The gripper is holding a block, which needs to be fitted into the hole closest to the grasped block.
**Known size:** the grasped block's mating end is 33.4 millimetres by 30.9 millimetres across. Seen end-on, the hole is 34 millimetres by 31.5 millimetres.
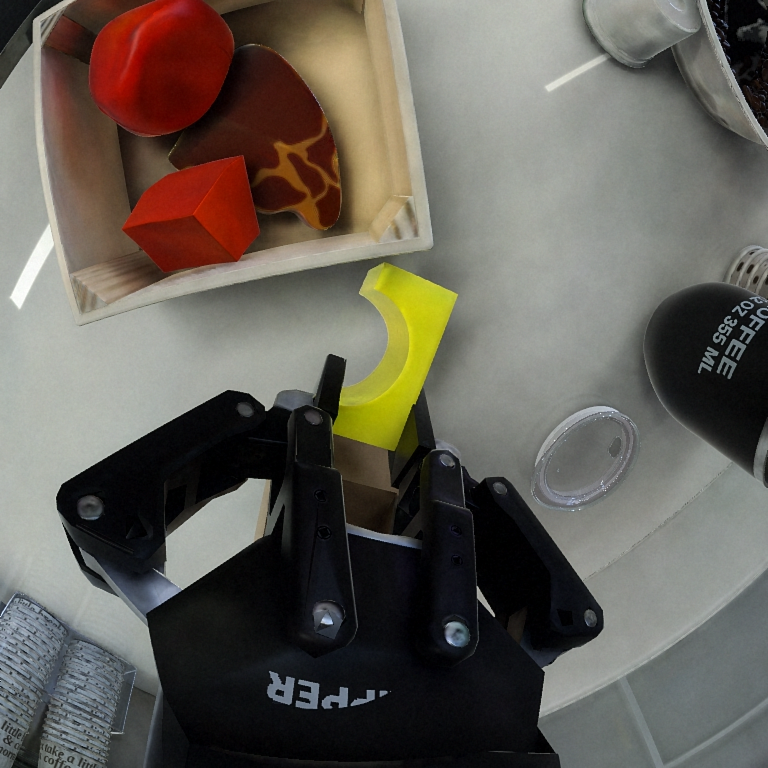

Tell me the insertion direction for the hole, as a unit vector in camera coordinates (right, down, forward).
[-0.38, 0.85, 0.37]
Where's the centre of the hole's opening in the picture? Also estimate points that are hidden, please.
(365, 512)
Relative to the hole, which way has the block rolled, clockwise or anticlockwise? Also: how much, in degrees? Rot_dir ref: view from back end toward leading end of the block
0°
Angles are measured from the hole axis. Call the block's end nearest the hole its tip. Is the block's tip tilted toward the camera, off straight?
Yes.
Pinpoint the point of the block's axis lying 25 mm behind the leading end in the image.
(378, 370)
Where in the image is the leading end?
(354, 430)
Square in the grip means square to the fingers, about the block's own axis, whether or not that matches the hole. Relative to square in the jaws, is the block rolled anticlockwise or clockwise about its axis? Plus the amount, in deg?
2° anticlockwise
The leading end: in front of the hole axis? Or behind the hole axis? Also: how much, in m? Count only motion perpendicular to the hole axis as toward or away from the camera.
0.016 m behind
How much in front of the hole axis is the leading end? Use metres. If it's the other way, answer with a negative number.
-0.016
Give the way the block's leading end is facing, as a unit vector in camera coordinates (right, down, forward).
[-0.37, 0.93, 0.08]
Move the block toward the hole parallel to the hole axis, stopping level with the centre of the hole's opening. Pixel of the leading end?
(336, 472)
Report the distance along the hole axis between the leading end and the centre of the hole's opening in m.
0.022 m
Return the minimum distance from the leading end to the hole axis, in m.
0.024
